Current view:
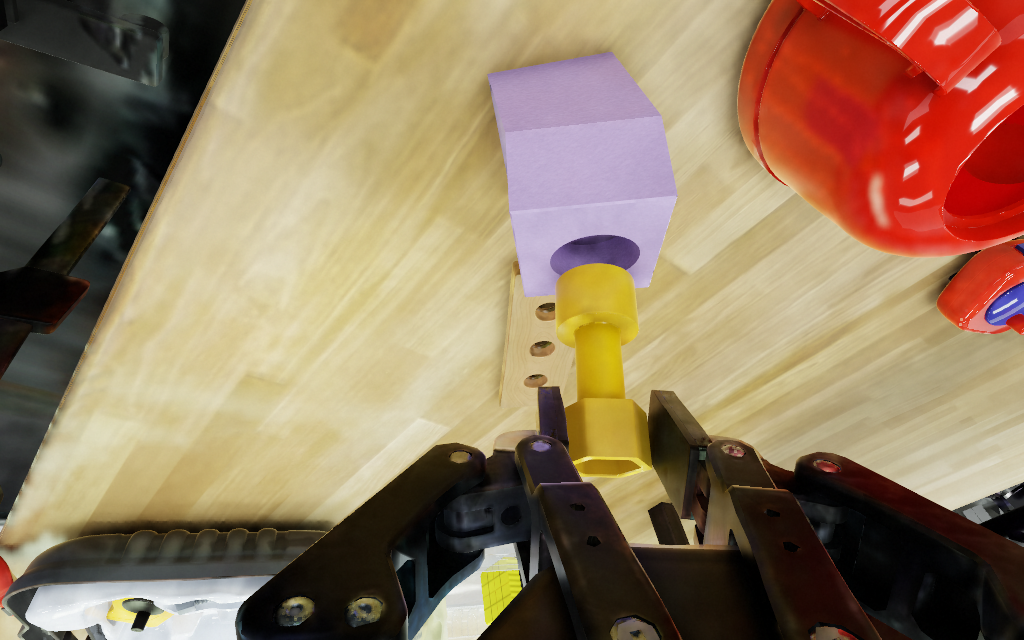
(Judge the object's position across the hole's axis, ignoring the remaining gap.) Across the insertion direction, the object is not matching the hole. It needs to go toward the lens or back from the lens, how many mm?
Toward the lens, 16 mm.
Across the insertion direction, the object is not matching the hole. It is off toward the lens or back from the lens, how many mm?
Back from the lens, 16 mm.
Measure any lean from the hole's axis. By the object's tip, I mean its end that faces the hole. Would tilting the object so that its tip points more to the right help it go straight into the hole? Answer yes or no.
no
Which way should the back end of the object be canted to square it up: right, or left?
It should be canted right.
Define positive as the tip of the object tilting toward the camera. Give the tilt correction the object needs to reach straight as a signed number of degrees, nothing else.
7
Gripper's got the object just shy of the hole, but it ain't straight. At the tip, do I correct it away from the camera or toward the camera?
Toward
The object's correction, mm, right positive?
1 mm
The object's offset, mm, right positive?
-1 mm
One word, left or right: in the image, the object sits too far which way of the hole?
left
